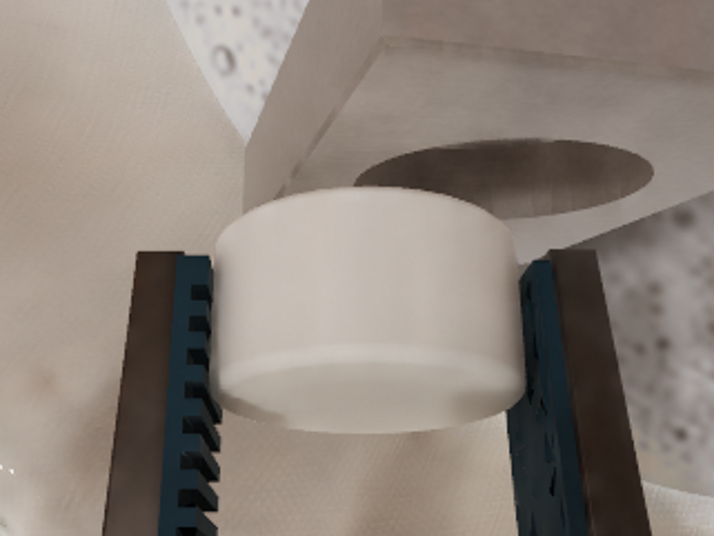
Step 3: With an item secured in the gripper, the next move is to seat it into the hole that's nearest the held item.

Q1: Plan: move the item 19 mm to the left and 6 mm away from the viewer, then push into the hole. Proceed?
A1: No. That move goes the wrong way. Tilt the item's back end 13° away from the viewer, pivoting on its leading end. Move the item 19 mm to the right and 6 mm away from the viewer. Then push it straight in.

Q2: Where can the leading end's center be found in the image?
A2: (363,253)

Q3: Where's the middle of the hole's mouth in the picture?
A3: (498,186)

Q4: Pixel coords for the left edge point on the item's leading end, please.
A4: (218,260)

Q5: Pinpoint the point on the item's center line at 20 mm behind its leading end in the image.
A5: (366,396)

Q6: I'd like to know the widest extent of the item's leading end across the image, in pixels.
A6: 300 px

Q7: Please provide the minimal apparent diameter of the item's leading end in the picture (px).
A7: 123 px

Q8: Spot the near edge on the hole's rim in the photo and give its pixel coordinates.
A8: (510,138)

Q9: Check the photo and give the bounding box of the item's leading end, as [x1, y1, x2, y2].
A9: [215, 182, 514, 305]

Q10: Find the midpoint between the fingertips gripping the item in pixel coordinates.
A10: (361,289)

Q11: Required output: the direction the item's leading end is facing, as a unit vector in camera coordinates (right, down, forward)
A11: [0.01, -0.90, 0.43]

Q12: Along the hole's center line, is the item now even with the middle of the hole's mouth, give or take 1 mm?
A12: No

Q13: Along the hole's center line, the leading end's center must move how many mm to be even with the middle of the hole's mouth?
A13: 11 mm

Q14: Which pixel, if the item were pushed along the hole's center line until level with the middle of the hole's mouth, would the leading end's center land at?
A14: (363,179)
